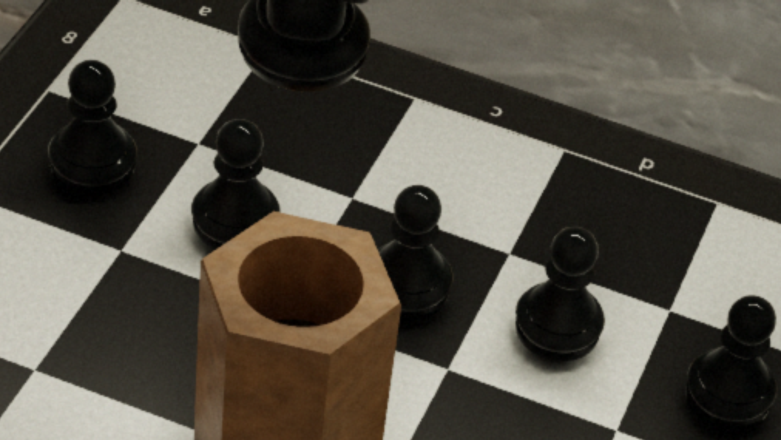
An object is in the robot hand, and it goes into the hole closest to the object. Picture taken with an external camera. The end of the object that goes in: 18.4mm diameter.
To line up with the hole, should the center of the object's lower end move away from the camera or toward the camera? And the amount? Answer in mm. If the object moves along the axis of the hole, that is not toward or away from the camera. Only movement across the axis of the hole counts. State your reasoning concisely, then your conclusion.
Leading end at x=302, y=53, hole at x=301, y=280
Gap along the axis ≈ 40.1 mm
Pushed straight in, it lands at x=286, y=252
Its miss has a component of 27.0 px away from the camera
Scale that way ≈ 4.68 px/mm
Offset = 27.0 / 4.68 = 5.8 mm
So: toward, 5.8 mm
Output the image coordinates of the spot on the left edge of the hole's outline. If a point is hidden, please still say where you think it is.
x=238, y=275
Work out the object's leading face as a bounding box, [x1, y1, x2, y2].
[238, 13, 365, 95]
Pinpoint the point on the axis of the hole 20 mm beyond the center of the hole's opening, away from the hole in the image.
x=309, y=186
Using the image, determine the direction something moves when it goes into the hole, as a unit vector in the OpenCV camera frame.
[-0.14, 0.67, 0.73]
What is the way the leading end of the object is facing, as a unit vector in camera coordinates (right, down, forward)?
[-0.15, 0.68, 0.72]
